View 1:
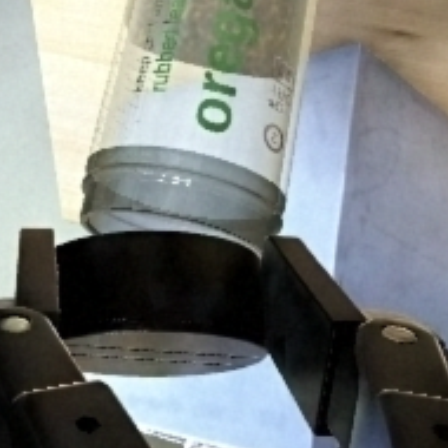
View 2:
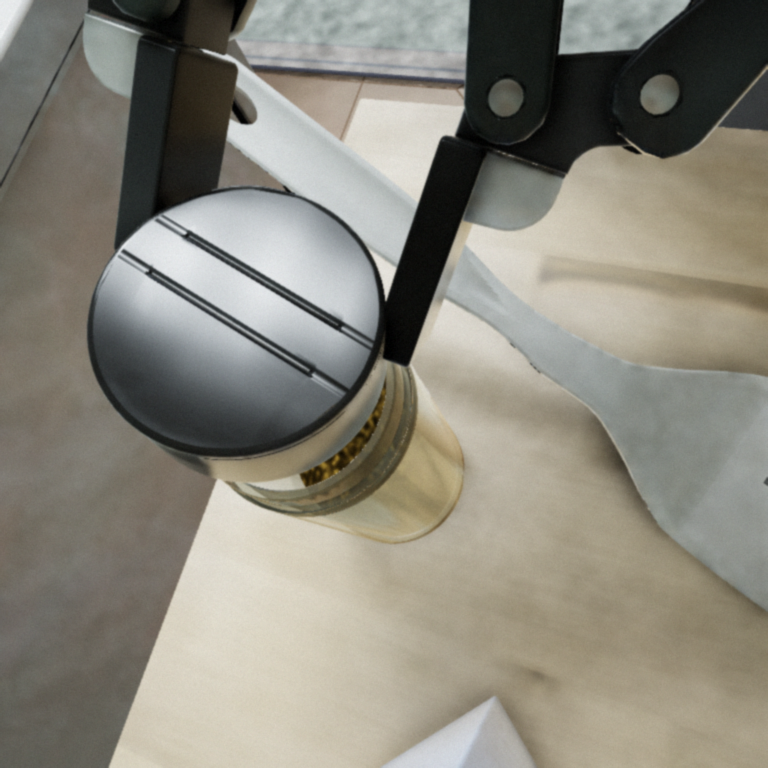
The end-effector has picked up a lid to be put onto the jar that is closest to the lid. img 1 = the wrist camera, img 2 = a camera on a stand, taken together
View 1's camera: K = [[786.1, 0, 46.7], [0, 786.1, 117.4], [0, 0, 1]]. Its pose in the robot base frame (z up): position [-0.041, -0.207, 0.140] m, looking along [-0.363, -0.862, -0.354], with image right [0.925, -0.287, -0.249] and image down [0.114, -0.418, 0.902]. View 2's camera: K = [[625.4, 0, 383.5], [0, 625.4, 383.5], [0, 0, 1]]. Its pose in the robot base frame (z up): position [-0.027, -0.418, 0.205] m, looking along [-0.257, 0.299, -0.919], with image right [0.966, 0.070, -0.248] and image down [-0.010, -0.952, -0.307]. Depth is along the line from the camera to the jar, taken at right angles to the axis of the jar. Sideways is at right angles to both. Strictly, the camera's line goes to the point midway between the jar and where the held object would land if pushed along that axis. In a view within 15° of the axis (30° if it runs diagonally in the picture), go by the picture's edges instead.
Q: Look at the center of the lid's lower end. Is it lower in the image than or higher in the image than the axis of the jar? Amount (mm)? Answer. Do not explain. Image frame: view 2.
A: 1.7 mm higher
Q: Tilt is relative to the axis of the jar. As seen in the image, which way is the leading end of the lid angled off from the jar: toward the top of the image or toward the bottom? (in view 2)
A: bottom
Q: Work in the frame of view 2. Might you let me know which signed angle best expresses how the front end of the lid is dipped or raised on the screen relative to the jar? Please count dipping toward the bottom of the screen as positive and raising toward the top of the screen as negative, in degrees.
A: +10°
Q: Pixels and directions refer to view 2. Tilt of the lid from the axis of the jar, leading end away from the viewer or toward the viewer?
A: away
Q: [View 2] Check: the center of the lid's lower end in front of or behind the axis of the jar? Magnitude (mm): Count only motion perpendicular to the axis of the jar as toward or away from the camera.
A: 5.4 mm behind
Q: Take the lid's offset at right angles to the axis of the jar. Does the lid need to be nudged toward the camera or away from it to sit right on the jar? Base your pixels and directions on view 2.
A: Toward it
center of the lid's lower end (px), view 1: (146, 267)
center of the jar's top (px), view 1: (171, 242)
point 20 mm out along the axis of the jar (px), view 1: (154, 329)
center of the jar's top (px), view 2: (288, 389)
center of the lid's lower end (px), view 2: (259, 355)
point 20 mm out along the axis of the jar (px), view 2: (242, 354)
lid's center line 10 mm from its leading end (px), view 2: (248, 334)
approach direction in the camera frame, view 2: [0.25, 0.31, 0.92]
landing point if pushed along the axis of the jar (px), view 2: (275, 368)
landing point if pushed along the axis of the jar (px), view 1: (153, 234)
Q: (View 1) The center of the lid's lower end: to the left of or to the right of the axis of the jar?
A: left
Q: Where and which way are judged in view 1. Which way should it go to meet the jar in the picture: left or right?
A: Right
